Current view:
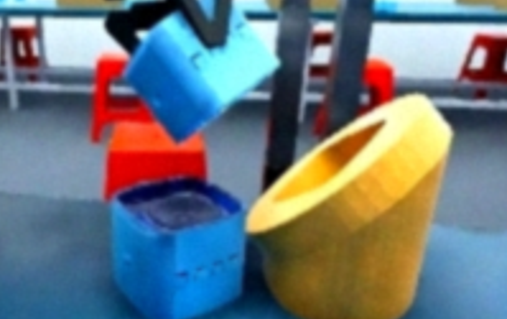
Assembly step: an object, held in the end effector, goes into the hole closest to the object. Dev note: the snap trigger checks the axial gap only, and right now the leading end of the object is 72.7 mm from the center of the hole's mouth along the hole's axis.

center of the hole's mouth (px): (325, 163)
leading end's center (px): (227, 107)
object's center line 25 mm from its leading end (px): (205, 78)
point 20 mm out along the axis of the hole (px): (307, 140)
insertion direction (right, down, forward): [0.64, 0.77, 0.02]
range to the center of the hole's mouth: 35.9 cm
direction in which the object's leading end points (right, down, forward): [0.61, 0.79, 0.01]
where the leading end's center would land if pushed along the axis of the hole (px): (295, 189)
